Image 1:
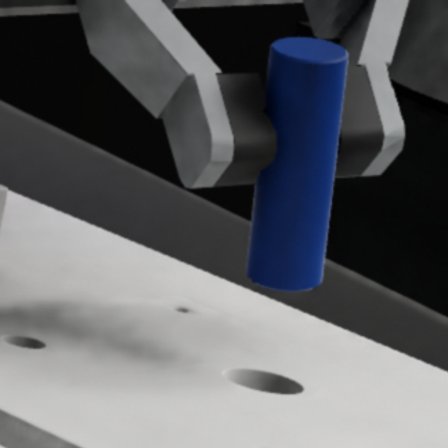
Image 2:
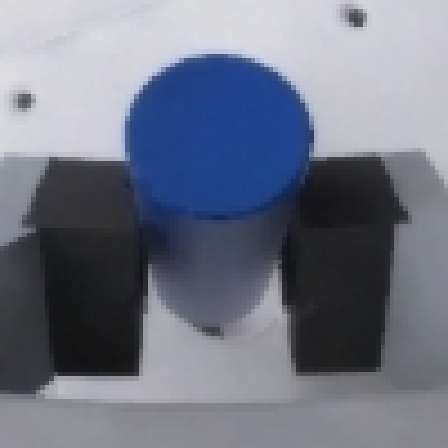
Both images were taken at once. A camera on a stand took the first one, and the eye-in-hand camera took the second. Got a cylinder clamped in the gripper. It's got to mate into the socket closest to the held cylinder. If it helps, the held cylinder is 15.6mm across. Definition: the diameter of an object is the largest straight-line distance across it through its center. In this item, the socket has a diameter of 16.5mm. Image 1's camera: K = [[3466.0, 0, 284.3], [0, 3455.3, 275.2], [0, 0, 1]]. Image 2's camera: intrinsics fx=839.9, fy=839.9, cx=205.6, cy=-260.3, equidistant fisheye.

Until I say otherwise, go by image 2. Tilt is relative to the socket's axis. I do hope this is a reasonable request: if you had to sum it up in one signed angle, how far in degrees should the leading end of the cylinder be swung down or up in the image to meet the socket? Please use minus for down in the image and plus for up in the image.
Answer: +5.2°

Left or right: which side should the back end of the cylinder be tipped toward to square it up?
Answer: Left

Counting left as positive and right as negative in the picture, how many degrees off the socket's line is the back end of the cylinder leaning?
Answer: -8.8°

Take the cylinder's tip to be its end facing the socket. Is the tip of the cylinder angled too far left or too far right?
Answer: Too far left
